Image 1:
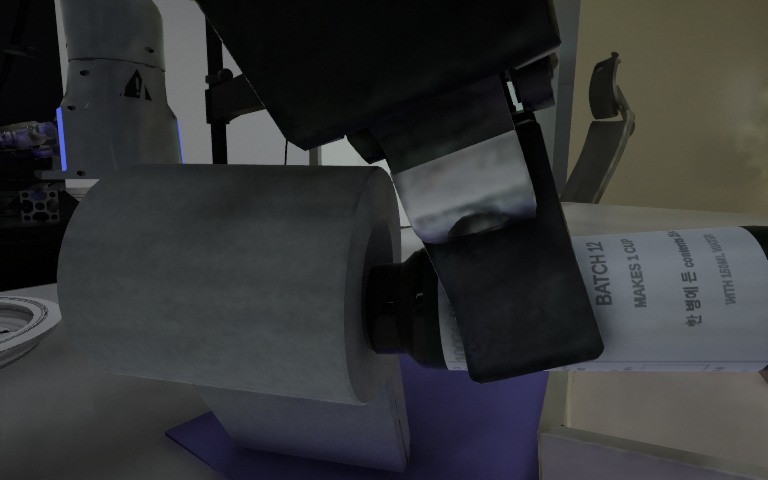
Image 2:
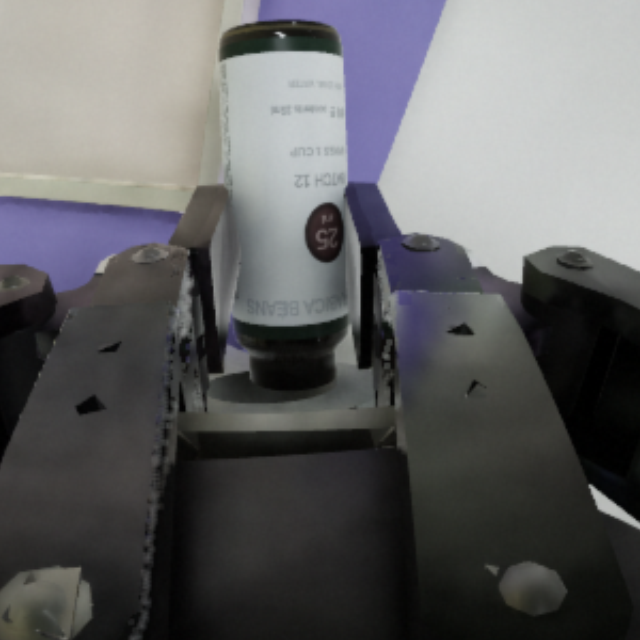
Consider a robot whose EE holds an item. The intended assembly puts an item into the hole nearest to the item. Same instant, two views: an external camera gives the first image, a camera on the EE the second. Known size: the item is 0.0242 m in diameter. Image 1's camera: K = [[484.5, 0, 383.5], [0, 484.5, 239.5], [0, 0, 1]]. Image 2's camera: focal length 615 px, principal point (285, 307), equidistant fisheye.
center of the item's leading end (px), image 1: (378, 308)
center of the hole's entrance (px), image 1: (379, 283)
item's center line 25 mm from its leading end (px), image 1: (505, 304)
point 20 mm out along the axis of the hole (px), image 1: (474, 290)
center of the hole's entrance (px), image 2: (268, 384)
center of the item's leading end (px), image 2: (293, 374)
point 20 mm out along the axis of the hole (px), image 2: (264, 287)
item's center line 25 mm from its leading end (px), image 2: (288, 256)
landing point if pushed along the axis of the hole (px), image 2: (293, 379)
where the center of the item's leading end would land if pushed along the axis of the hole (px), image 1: (373, 308)
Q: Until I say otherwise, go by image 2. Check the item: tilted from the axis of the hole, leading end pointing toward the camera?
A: no
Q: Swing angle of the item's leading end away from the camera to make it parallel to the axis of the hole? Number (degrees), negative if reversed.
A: -6.9
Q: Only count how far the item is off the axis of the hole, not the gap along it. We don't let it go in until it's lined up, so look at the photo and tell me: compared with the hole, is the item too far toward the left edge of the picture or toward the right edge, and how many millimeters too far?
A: Toward the right edge, 5.2 mm
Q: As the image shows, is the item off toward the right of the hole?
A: Yes
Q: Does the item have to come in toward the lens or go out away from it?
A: in
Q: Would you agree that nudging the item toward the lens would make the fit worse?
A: No
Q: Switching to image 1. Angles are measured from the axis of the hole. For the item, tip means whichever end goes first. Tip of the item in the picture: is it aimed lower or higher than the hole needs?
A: lower
